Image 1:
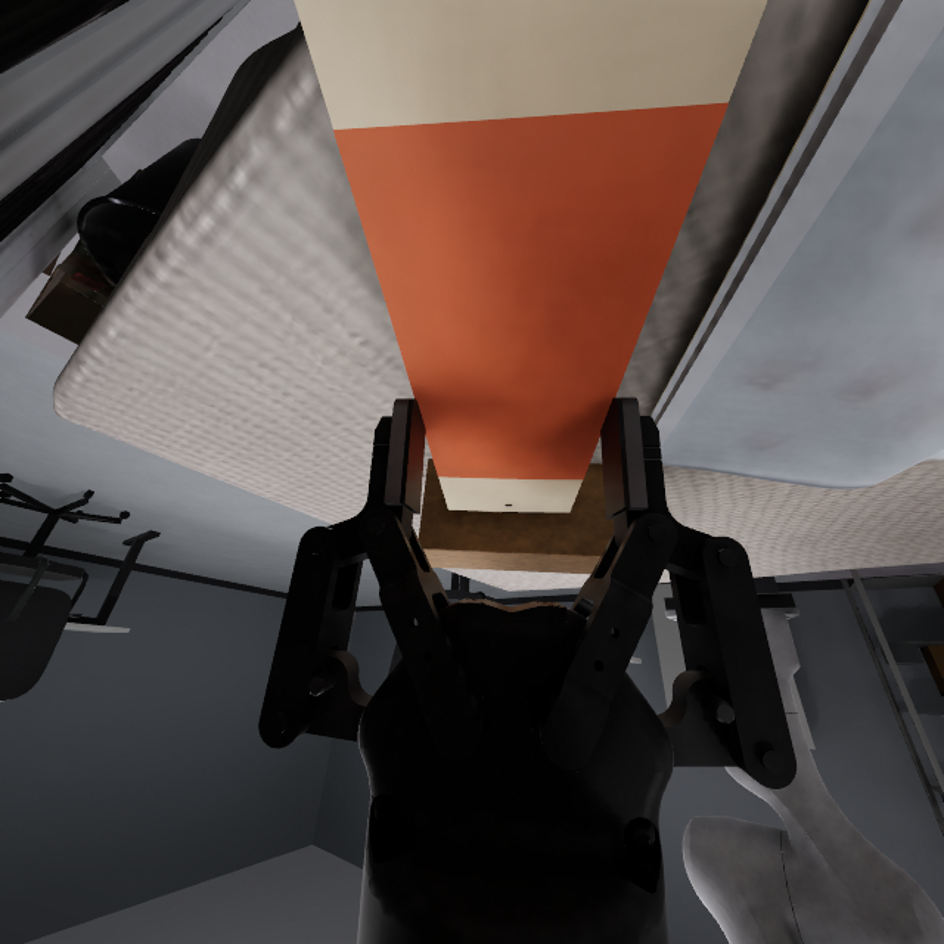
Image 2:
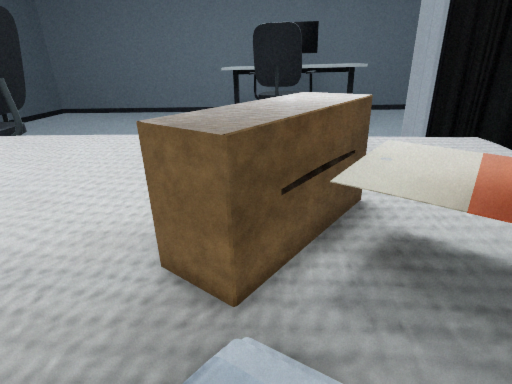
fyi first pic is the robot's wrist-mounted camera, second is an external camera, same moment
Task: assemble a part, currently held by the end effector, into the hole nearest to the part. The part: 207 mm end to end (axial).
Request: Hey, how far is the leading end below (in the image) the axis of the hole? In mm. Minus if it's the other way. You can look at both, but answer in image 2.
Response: -7

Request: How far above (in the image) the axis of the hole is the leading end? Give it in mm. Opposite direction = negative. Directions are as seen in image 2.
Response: 7

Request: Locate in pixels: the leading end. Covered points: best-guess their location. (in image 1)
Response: (508, 511)

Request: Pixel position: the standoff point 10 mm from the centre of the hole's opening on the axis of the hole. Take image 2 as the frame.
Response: (345, 171)

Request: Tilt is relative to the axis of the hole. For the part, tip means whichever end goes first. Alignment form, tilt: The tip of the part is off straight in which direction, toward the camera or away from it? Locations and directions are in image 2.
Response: The tip is off straight by 2° toward the camera.

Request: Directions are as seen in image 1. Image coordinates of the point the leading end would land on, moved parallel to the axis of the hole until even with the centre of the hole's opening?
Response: (506, 521)

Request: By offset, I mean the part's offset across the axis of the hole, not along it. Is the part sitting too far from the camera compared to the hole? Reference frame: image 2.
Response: No

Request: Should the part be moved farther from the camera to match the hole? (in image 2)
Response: Yes

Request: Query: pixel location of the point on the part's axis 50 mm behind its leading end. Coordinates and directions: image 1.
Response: (509, 465)

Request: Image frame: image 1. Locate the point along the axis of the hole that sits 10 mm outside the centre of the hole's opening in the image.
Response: (508, 503)

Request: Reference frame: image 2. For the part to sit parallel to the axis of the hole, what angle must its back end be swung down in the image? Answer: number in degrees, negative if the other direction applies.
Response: -1

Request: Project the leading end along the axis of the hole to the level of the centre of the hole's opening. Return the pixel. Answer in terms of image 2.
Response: (326, 150)

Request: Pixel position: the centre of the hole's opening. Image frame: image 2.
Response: (324, 167)

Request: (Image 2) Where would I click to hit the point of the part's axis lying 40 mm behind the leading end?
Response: (480, 177)

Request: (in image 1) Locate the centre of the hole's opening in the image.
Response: (508, 510)

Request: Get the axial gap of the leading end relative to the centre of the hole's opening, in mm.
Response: 17 mm

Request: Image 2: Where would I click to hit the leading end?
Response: (364, 156)

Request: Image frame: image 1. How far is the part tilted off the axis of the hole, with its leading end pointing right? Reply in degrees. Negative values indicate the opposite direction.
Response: 2
